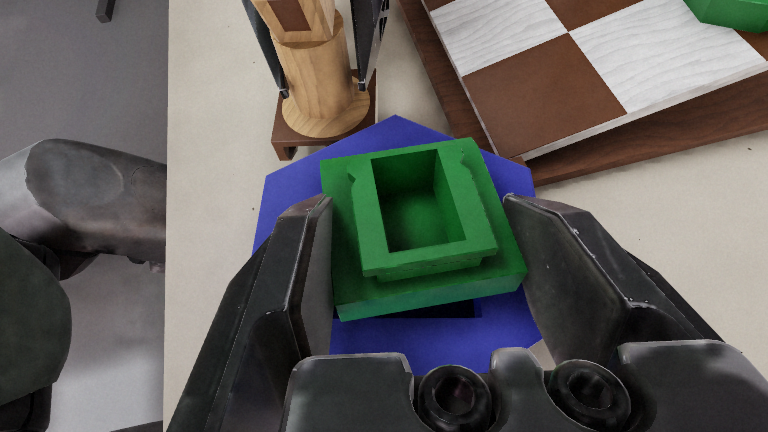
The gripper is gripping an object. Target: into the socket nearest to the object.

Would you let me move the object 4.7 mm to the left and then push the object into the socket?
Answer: Not yet. Swing the object's top 4.4 degrees toward the viewer, pivoting on its leading end. Roll it 10.3 degrees clockwise, as seen from its top. Then make that move, and slide it straight in.
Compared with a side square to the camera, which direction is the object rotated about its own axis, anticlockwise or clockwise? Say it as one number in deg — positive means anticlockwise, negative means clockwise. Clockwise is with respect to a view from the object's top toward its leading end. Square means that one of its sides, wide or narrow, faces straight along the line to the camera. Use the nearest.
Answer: 13.5
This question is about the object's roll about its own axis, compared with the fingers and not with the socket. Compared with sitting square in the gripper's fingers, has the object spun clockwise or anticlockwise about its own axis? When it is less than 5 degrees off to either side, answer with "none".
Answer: Anticlockwise
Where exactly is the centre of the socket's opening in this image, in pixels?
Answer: (395, 240)
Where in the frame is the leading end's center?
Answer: (411, 230)
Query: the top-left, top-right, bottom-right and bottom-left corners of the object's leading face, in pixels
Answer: (325, 181), (467, 158), (516, 291), (341, 322)
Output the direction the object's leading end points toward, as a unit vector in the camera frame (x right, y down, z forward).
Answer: [0.04, 0.54, 0.84]
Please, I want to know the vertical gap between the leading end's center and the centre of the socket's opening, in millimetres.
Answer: 6.5
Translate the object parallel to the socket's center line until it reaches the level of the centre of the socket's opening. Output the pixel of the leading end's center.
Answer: (411, 240)
